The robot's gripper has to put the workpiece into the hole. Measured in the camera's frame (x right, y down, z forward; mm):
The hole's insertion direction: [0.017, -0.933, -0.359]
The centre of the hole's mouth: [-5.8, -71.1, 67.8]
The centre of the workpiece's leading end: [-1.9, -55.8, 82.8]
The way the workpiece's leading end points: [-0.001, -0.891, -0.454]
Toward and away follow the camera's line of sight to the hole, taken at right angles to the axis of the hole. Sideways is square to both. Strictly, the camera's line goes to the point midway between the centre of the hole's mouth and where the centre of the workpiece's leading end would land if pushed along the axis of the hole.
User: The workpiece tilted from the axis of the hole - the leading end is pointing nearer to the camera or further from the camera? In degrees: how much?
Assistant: 6° nearer
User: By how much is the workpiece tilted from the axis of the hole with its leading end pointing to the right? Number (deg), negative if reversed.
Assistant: -1
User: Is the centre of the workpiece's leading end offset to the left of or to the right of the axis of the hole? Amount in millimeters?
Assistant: 4.6 mm right
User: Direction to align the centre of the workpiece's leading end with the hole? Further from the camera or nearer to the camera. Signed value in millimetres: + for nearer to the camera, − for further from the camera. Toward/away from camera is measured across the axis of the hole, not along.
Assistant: 8.3
